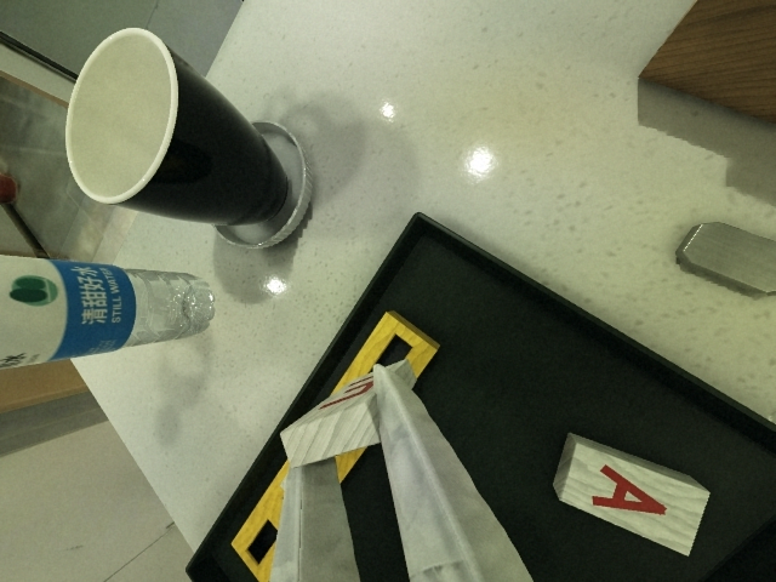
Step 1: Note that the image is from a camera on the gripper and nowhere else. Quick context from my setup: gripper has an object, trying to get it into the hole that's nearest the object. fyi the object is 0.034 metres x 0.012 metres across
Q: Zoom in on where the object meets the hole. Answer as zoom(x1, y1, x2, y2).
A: zoom(280, 250, 480, 450)
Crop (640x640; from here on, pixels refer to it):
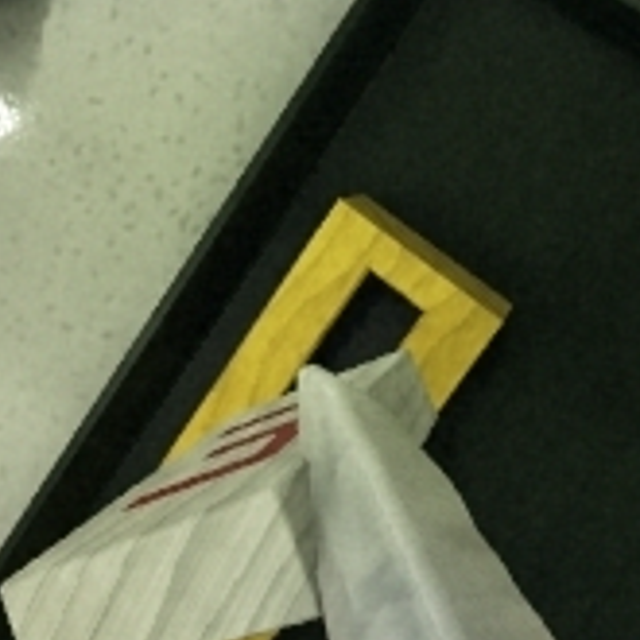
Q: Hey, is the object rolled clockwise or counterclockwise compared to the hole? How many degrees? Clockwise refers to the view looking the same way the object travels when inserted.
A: clockwise, 31°
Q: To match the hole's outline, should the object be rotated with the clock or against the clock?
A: against
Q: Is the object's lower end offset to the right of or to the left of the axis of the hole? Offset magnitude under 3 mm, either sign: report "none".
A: right
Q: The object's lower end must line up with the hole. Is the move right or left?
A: left
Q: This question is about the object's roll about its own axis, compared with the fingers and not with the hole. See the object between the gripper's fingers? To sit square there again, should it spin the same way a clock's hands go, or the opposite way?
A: It should spin the opposite way to a clock's hands, by 14°.
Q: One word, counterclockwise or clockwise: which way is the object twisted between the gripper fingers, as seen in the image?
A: clockwise
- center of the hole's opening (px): x=346, y=361
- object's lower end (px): x=331, y=417
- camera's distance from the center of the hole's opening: 16.9 cm
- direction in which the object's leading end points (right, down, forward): [0.30, 0.02, 0.95]
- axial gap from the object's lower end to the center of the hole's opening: 31.0 mm
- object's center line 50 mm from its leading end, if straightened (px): x=176, y=571
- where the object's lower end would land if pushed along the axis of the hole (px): x=381, y=367
